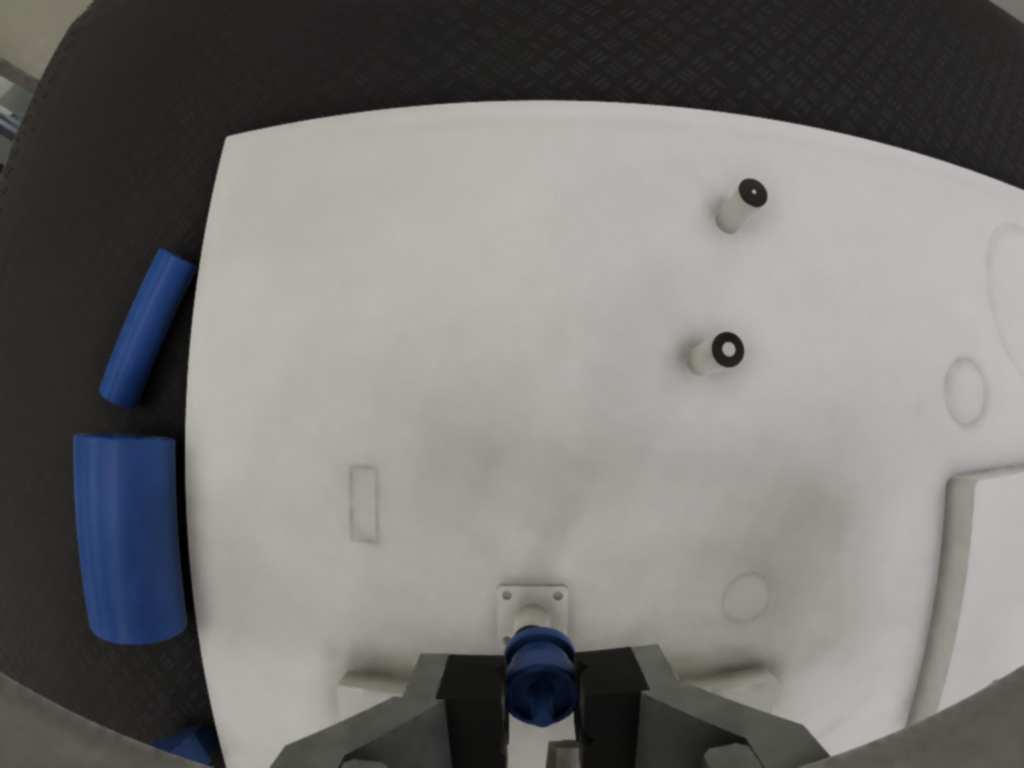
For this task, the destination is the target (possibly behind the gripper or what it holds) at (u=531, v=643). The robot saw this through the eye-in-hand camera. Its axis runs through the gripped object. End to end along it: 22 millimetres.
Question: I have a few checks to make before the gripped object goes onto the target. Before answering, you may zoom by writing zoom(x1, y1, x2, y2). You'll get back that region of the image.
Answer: zoom(460, 598, 630, 768)
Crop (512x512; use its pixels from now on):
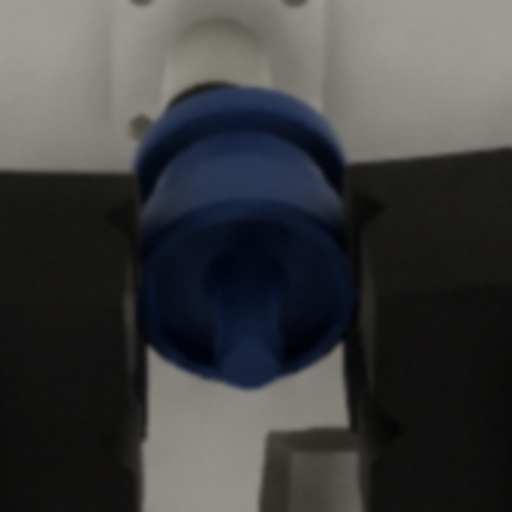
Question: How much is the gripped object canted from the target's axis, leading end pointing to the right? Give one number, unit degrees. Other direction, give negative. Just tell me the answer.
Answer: -1
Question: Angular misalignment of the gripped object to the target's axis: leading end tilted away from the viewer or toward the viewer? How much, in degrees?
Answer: Toward, 3°
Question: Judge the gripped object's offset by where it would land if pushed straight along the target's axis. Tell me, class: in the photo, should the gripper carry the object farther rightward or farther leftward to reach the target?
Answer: It should carry it farther leftward.
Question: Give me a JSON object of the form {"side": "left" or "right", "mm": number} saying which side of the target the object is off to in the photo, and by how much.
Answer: {"side": "right", "mm": 1.6}
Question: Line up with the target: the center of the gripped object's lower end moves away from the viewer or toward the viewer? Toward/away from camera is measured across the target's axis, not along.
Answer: Away
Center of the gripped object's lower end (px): x=239, y=179
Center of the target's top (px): x=216, y=136
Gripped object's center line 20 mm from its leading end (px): x=248, y=344
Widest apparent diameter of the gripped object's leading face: 221 px
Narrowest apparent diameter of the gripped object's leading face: 184 px
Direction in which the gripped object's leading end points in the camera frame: [0.03, 0.05, 1.00]
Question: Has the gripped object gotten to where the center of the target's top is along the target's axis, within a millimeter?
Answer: No
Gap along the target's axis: 10.3 mm
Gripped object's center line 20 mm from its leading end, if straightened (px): x=242, y=332
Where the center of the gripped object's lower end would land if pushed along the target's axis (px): x=238, y=118
